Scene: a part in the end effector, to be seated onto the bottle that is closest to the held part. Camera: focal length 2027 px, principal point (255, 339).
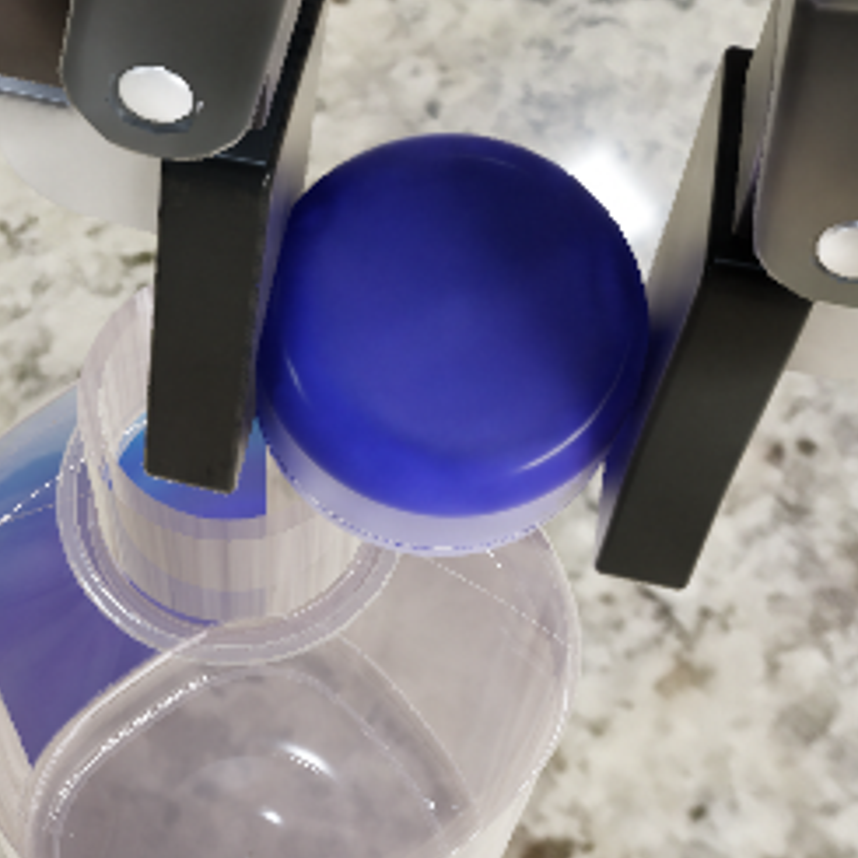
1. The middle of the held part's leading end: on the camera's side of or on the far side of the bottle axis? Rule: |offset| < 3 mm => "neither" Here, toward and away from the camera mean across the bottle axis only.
neither
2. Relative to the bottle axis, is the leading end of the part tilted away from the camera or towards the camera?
Away
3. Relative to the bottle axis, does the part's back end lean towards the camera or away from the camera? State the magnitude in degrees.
Towards, 13°
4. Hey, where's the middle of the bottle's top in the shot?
(229, 397)
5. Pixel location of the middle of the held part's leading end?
(436, 372)
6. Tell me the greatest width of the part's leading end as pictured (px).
372 px
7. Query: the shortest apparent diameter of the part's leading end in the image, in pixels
358 px
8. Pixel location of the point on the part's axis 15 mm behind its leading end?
(448, 326)
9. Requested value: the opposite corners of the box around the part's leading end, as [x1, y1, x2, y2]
[250, 195, 622, 557]
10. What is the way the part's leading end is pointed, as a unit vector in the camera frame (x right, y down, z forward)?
[0.03, 0.24, 0.97]
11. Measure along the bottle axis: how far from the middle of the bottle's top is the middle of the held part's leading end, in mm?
4.2 mm
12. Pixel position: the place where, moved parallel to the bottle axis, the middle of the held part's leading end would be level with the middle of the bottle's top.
(432, 394)
